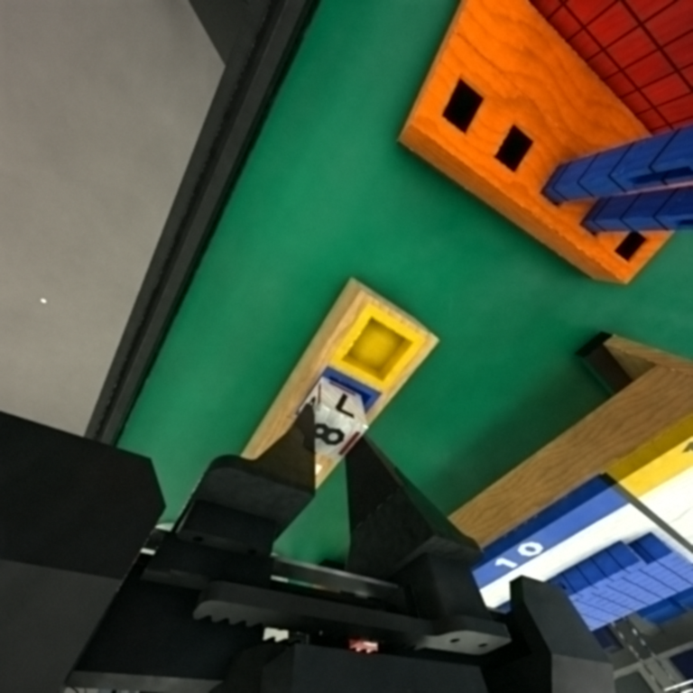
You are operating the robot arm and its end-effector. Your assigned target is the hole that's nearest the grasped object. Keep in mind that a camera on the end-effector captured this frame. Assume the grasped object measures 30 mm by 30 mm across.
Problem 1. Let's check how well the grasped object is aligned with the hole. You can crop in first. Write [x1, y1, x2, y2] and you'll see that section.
[280, 310, 420, 450]
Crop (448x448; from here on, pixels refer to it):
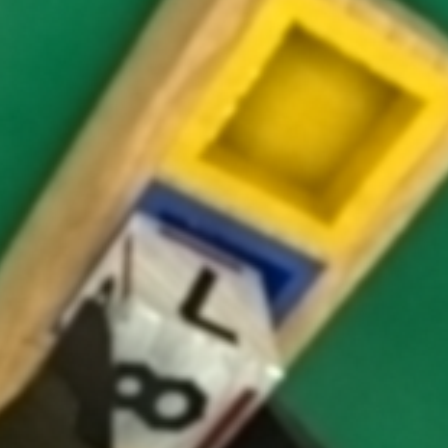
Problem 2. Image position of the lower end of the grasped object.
(161, 294)
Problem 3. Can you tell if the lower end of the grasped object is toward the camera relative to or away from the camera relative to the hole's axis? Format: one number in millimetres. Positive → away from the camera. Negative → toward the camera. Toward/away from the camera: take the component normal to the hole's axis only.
-3
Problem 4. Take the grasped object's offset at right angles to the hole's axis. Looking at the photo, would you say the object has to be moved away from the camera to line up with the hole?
Yes
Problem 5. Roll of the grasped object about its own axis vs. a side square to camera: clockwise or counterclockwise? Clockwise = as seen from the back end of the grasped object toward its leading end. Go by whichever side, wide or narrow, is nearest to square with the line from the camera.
clockwise
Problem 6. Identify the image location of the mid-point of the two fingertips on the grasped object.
(164, 344)
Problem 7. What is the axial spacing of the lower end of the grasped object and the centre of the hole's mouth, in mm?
1
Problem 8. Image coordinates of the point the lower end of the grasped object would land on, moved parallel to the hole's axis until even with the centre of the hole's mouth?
(161, 291)
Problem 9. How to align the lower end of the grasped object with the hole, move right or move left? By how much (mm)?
6 mm right
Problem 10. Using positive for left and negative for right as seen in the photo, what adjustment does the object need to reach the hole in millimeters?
-6 mm
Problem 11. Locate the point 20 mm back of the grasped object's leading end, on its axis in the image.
(163, 361)
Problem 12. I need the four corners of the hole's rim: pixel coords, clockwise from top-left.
(161, 210), (292, 273), (211, 376), (84, 323)
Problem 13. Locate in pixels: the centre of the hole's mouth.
(188, 298)
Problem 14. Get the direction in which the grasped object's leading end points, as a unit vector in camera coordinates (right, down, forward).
[-0.08, -0.40, 0.91]
